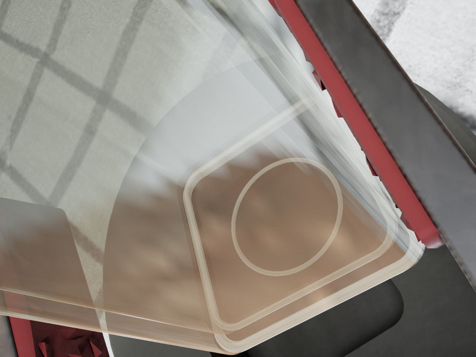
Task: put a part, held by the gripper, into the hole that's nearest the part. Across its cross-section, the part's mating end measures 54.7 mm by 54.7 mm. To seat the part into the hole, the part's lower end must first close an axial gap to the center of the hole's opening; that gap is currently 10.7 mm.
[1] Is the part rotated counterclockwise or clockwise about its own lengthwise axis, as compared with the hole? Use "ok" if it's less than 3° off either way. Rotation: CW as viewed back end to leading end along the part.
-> Clockwise
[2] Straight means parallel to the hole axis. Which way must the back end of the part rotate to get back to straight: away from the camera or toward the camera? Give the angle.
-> Toward the camera, 4°
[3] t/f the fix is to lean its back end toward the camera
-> true
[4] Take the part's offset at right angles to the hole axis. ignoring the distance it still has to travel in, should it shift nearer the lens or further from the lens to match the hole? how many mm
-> further from the lens, 11 mm
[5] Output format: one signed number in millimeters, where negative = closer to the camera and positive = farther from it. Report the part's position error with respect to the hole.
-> -11
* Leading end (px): (284, 214)
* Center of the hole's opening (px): (266, 275)
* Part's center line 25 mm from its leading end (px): (227, 173)
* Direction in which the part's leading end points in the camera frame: [0.55, 0.40, 0.73]
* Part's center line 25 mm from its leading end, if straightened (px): (232, 207)
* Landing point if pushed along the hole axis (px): (301, 217)
